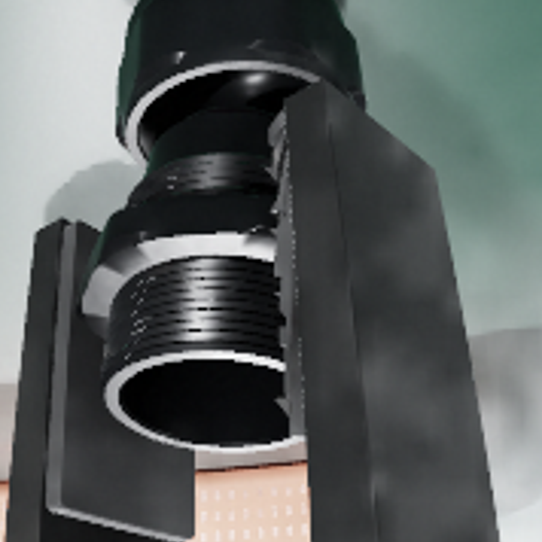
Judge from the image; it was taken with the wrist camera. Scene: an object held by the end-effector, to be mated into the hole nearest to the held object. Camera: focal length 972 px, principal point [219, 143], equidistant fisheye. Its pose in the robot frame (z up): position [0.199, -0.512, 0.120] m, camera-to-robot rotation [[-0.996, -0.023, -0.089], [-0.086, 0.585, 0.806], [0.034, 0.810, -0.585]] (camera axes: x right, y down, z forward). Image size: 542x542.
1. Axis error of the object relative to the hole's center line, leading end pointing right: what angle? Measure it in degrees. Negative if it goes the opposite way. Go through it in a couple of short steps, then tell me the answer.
Leading end at [236, 148]
30 mm back along its center line: [226, 308]
If it were straight, that would be at [245, 317]
The difference has a component of 17.9 px left
At about 7.0 px/mm, that's 17.9 / 7.0 = 2.6 mm
Its tail end leans asin(2.6 / 30) = 5° that way, so its leading end points right
So: 5
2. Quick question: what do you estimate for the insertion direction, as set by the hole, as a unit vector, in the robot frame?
[0.00, 0.00, -1.00]
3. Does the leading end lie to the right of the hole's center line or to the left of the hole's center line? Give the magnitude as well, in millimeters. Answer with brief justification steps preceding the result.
Leading end at [236, 148], hole at [241, 136]
Gap along the axis ≈ 2.5 mm
Pushed straight in, it lands at [235, 135]
Its miss has a component of 5.6 px left
Scale that way ≈ 6.17 px/mm
Offset = 5.6 / 6.17 = 0.9 mm
So: Left, 0.9 mm
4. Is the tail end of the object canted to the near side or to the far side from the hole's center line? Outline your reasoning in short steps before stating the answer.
If it were straight, the object would be seen about 55° from end-on
It's seen about 49° from end-on
Its tail end leans 55 - 49 = 6° to the near side, so its leading end points to the far side
So: Near side
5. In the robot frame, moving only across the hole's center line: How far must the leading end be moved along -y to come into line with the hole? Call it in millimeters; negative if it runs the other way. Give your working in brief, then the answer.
Move right ≈ 0.9 mm, along [-0.99, -0.13, 0.00]
Move to the far side ≈ 0.2 mm, along [-0.13, 0.99, 0.00]
y: 0.9 × -0.13 + 0.2 × 0.99 = 0.1 mm
So: -0.1
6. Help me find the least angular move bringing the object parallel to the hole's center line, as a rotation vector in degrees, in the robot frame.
[-5, -6, 0]
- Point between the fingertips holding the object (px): [227, 208]
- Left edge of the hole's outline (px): [139, 142]
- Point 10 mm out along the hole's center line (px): [244, 187]
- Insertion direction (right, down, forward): [-0.03, -0.81, 0.58]
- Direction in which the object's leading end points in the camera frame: [0.06, -0.75, 0.66]
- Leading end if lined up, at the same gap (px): [241, 148]
